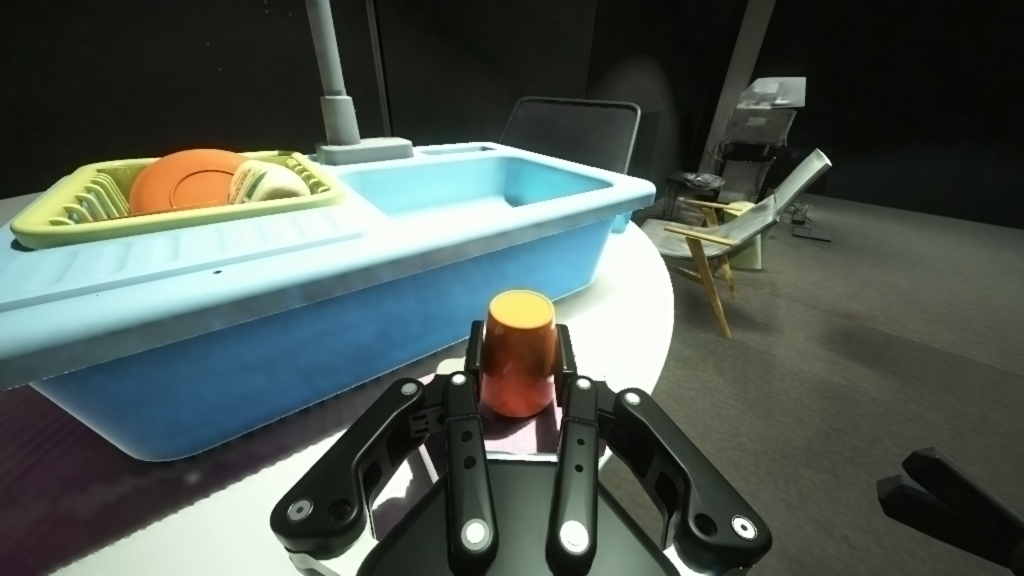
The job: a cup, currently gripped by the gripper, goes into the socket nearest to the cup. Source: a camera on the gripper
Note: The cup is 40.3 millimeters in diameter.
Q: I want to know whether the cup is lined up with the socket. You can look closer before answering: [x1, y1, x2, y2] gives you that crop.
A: [410, 260, 610, 460]
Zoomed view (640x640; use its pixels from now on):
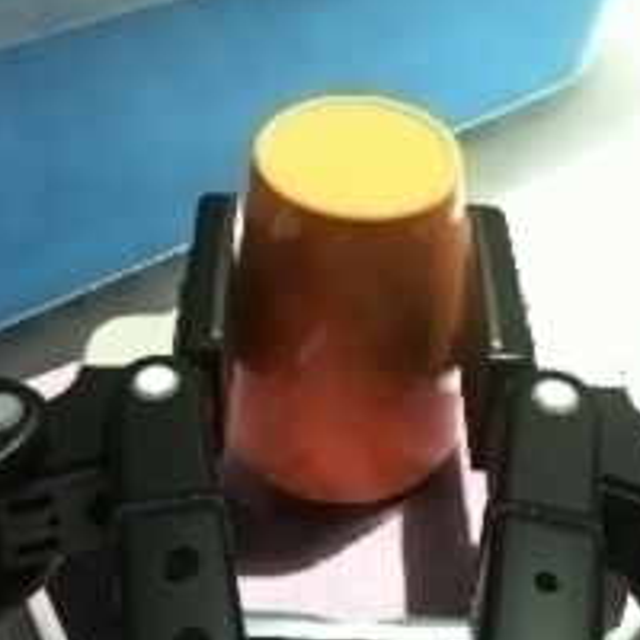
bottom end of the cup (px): [340, 404]
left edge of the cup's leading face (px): [222, 397]
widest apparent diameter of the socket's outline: 258 px
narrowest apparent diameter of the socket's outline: 197 px
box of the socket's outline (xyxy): [188, 326, 445, 524]
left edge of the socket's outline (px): [189, 408]
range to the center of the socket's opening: 19.9 cm
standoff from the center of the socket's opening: 0.3 cm
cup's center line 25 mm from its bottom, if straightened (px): [346, 292]
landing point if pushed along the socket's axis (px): [339, 417]

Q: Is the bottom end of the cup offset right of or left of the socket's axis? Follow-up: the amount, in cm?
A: 0.4 cm right

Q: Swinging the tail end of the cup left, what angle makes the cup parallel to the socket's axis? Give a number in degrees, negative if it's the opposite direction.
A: 0.6
